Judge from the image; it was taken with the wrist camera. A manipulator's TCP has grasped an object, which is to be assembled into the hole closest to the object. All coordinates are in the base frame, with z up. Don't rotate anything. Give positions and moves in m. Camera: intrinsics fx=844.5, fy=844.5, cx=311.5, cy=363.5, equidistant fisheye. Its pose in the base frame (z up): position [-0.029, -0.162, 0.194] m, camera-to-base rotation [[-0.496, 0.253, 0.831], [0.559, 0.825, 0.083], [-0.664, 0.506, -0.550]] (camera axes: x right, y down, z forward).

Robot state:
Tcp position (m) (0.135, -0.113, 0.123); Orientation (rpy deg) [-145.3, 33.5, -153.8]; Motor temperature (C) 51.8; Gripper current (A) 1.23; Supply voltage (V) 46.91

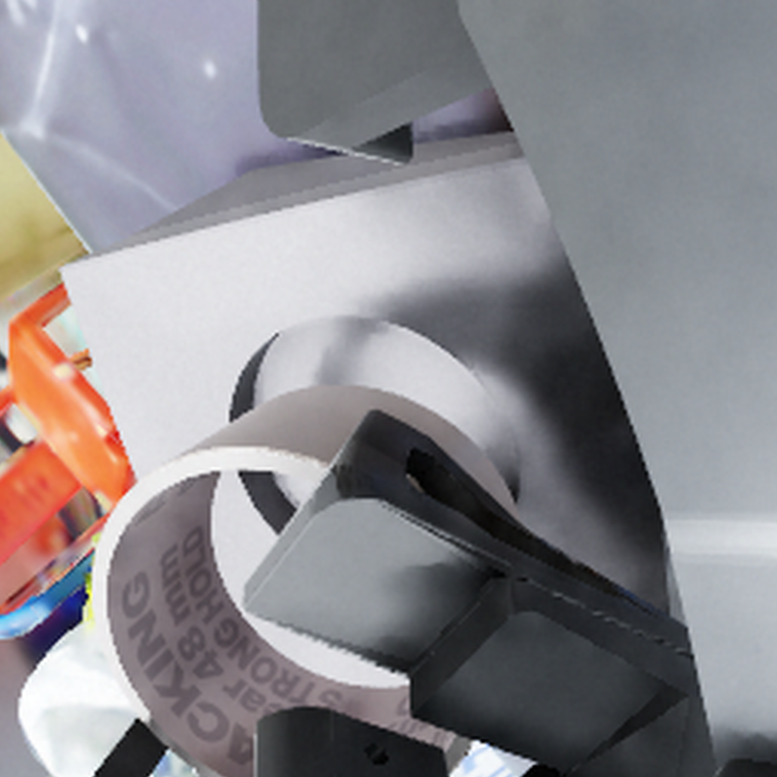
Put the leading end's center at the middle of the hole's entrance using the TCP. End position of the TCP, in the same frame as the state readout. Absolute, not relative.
(0.151, -0.123, 0.096)
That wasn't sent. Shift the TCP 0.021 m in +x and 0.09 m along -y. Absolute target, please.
(0.156, -0.203, 0.123)
